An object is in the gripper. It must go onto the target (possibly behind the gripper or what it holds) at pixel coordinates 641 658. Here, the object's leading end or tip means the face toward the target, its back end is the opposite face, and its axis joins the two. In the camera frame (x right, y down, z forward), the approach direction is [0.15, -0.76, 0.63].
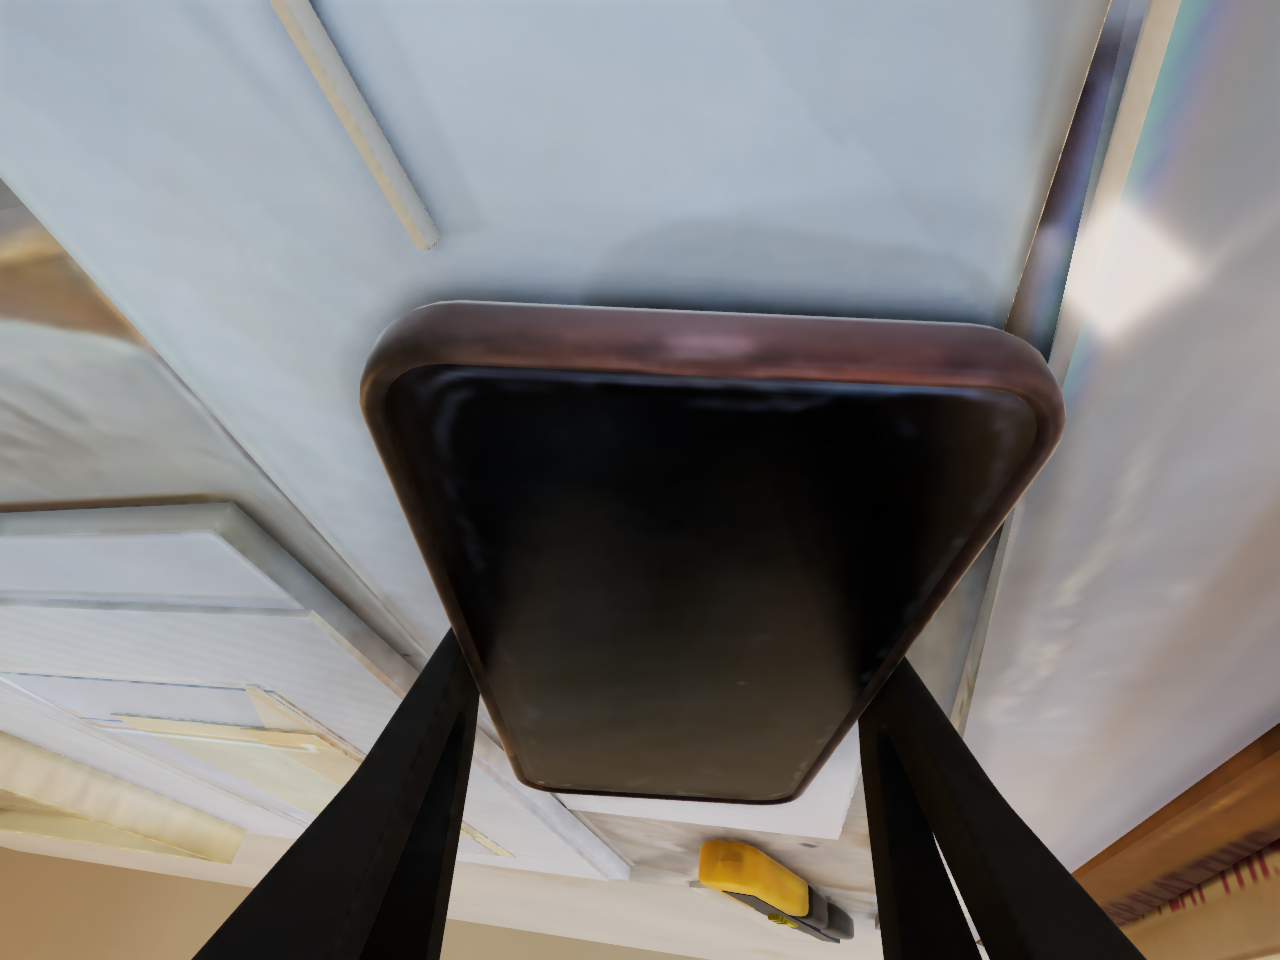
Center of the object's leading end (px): [673, 640]
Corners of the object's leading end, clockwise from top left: [360, 288], [1074, 320], [790, 772], [526, 756]
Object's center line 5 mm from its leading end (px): [672, 665]
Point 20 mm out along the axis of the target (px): [627, 751]
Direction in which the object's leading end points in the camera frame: [0.05, -0.76, 0.64]
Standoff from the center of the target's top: 4.9 mm
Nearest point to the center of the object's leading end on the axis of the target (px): [638, 679]
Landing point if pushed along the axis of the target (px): [675, 617]
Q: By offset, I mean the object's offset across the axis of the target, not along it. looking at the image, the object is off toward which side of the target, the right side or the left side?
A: the right side
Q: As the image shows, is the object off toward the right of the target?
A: Yes
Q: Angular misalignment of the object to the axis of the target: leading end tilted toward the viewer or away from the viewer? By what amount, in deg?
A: Away, 1°
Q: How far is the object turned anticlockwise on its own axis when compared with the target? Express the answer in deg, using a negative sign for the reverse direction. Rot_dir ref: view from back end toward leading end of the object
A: -11
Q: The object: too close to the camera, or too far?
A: Too close
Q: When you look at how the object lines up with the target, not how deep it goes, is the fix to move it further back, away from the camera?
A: Yes
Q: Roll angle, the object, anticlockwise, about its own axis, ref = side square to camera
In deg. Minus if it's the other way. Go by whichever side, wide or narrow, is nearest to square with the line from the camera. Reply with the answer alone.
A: -3
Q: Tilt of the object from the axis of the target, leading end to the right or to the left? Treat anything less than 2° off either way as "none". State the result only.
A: Left
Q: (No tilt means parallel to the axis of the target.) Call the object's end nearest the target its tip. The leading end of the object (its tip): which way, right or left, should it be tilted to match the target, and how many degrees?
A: Right, 5°
